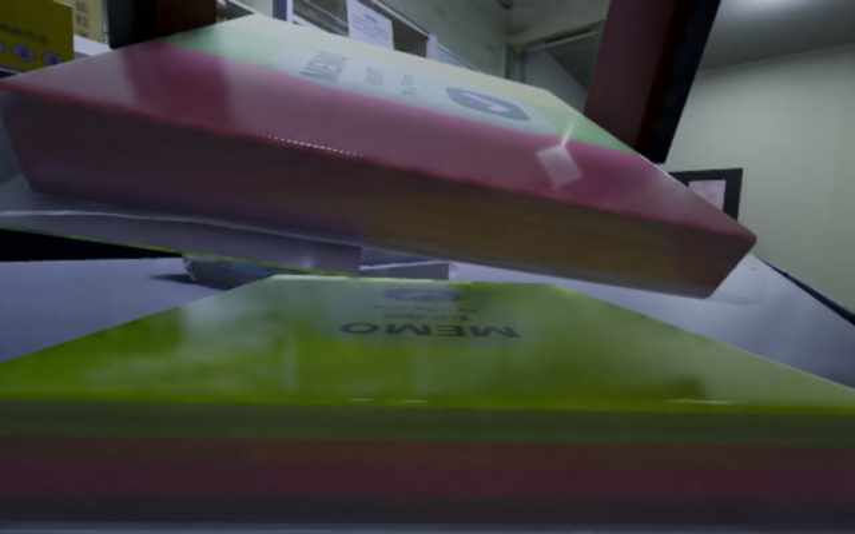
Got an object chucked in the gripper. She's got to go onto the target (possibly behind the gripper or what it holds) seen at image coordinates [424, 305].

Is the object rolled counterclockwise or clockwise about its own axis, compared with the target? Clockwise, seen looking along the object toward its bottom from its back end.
Counterclockwise

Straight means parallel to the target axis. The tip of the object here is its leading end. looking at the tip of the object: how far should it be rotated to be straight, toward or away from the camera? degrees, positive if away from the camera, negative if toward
-30°

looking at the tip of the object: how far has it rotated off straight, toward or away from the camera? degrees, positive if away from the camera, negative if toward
+30°

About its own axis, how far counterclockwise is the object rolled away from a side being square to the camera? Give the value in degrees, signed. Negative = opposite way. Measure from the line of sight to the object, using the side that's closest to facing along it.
7

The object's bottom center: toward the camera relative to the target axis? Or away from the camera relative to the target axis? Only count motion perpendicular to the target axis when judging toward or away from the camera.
Away

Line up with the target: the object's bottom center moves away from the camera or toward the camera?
Toward

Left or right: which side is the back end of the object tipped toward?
Right

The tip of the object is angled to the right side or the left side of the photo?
It is angled to the left side.

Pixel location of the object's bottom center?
(408, 142)

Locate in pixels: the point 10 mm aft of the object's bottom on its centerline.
(420, 87)

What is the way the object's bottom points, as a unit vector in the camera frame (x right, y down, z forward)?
[-0.24, 0.79, 0.56]

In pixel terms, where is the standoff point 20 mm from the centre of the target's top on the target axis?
(429, 189)

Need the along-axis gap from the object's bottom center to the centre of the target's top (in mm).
30.0 mm

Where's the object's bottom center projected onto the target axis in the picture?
(431, 128)

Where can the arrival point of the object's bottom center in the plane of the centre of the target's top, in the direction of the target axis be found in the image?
(403, 295)

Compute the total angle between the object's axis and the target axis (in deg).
32 degrees

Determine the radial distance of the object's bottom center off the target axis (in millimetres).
11.2 mm
